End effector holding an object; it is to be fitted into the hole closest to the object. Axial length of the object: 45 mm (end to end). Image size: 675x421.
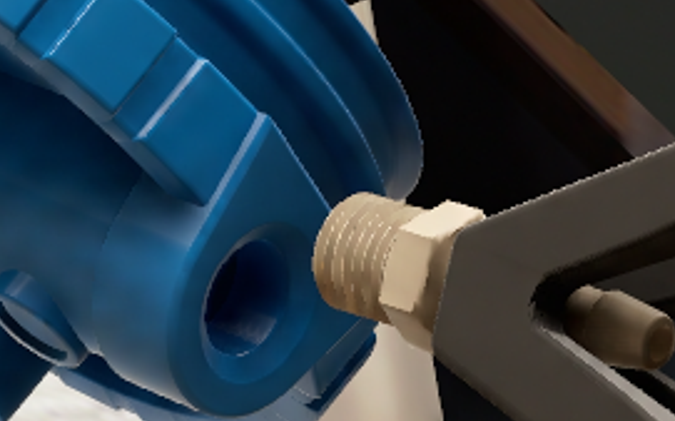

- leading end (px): x=350, y=250
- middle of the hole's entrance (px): x=259, y=303
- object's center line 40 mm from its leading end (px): x=628, y=333
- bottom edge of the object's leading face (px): x=330, y=307
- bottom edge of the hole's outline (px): x=231, y=373
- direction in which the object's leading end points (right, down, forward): [-0.74, -0.24, 0.63]
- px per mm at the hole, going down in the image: 8.8

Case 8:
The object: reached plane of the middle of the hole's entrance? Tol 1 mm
no
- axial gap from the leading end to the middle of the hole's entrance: 14.6 mm
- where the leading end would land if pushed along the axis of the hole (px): x=256, y=213

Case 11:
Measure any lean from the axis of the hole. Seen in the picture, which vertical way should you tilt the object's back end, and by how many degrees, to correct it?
Down, 4°

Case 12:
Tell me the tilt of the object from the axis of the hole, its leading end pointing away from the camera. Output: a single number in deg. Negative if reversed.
0

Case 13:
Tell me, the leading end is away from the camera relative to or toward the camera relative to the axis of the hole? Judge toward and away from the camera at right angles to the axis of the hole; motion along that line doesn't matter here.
toward
